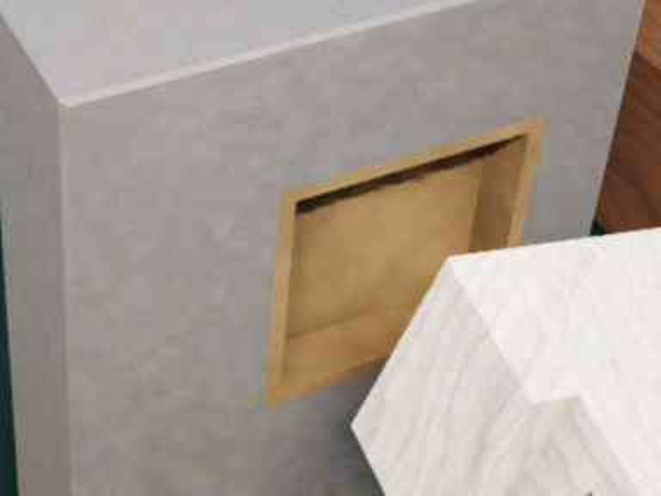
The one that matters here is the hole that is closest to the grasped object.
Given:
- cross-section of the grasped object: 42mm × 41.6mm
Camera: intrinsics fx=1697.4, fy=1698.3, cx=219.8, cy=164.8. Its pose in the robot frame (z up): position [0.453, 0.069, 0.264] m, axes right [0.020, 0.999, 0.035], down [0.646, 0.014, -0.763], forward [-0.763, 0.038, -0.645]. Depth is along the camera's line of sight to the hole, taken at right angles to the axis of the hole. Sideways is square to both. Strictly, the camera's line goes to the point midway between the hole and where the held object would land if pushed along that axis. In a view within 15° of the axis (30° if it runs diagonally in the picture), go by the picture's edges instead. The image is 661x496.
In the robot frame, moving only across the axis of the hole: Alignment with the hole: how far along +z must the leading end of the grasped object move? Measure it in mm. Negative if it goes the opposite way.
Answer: -7
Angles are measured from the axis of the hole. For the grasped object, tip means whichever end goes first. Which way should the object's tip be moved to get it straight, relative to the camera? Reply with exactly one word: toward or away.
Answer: away
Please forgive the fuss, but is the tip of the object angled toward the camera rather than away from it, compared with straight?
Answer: Yes
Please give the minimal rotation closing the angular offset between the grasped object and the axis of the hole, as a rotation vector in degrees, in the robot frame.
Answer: [4, -9, 3]
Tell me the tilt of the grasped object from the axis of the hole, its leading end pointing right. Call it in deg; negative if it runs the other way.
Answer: 8
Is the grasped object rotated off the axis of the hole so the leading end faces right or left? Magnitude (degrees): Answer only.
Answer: 8° right
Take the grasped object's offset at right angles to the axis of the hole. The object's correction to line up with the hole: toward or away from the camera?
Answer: Away
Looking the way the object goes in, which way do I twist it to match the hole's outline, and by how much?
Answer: Counterclockwise, 11°
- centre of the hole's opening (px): (401, 265)
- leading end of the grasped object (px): (507, 327)
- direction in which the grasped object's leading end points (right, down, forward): [-0.37, -0.73, 0.58]
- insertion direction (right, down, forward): [-0.43, -0.59, 0.68]
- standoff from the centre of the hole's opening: 25 mm
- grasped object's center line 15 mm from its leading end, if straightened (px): (562, 392)
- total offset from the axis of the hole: 8 mm
